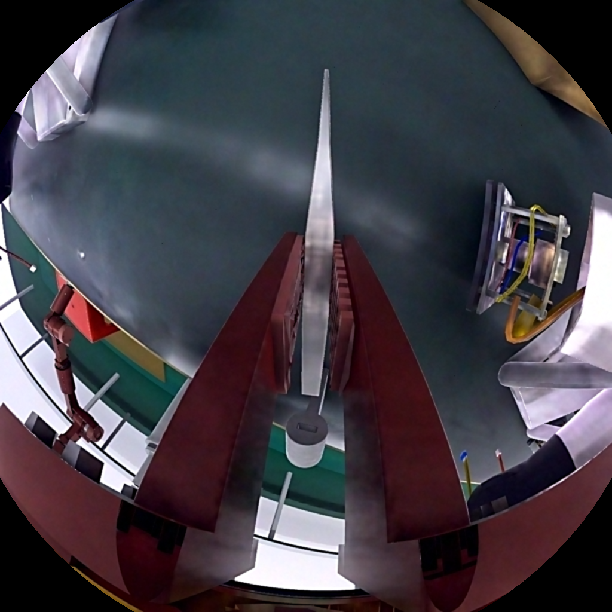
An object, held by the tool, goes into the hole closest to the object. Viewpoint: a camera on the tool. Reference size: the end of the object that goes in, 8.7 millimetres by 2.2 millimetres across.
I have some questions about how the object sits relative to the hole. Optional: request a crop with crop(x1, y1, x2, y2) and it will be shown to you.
crop(230, 340, 370, 480)
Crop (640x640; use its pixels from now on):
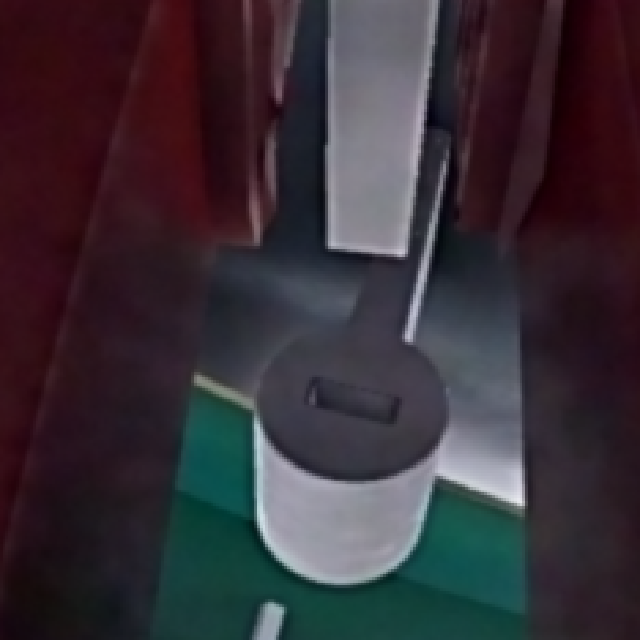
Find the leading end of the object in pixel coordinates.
[367, 245]
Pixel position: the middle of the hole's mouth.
[352, 401]
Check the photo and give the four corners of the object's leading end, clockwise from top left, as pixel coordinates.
[329, 232], [408, 241], [406, 257], [326, 247]
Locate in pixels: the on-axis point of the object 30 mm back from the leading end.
[383, 44]
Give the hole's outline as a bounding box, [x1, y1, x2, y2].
[308, 378, 397, 423]
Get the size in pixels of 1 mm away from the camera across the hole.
6.7
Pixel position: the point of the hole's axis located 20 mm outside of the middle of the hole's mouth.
[363, 308]
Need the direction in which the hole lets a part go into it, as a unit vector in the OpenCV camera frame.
[-0.05, 0.87, 0.50]
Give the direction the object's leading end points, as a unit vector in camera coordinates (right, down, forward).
[-0.03, 0.83, 0.56]
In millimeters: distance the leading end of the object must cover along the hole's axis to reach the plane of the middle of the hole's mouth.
29 mm
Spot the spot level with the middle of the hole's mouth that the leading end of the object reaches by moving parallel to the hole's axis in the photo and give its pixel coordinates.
[352, 387]
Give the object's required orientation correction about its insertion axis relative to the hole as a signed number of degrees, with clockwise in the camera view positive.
8°
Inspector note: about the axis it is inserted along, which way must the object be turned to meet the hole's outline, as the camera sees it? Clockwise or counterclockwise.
clockwise
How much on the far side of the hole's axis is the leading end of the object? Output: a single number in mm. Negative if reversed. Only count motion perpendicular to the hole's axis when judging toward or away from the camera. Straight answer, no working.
2
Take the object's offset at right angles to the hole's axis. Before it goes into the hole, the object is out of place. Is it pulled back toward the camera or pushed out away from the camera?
Pushed out
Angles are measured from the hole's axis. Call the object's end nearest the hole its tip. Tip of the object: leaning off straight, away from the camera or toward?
Away
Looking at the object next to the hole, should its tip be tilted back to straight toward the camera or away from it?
Its tip should be tilted back toward the camera.
